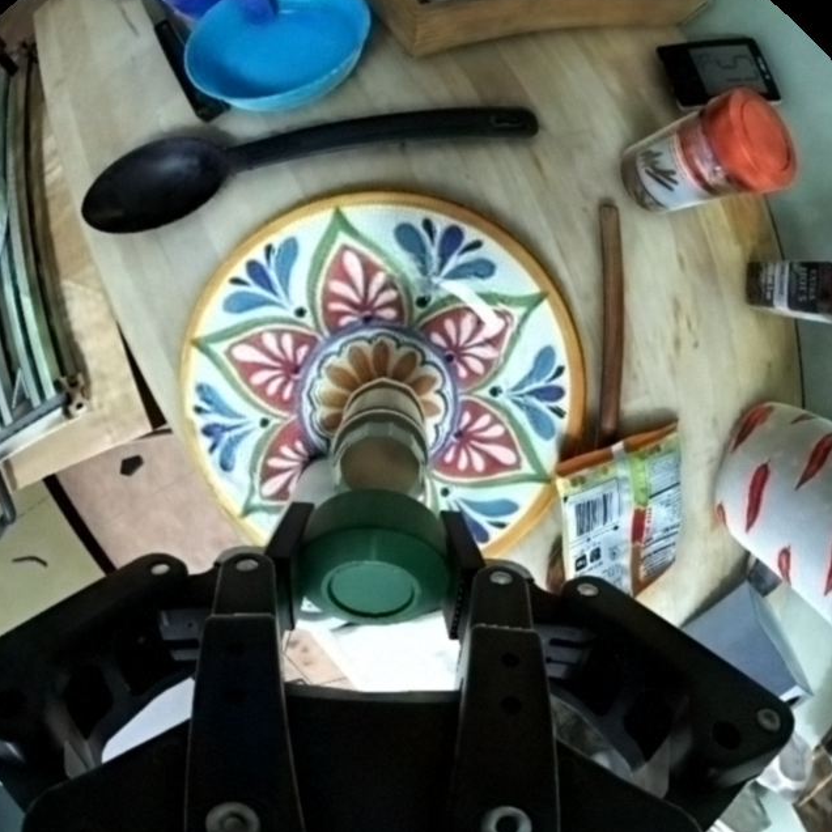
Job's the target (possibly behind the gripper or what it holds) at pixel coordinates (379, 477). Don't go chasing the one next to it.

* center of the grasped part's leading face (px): [374, 542]
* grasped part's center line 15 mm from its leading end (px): [371, 583]
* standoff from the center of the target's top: 35.5 mm
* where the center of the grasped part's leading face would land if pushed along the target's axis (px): [378, 491]
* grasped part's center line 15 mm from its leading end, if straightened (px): [372, 573]

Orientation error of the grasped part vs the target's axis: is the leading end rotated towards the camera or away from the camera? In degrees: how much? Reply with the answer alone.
towards, 13 degrees

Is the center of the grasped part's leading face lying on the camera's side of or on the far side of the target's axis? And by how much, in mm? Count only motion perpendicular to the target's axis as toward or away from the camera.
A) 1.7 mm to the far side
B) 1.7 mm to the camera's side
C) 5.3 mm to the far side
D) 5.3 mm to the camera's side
C

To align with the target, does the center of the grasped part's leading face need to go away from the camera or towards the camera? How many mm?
towards, 5.3 mm
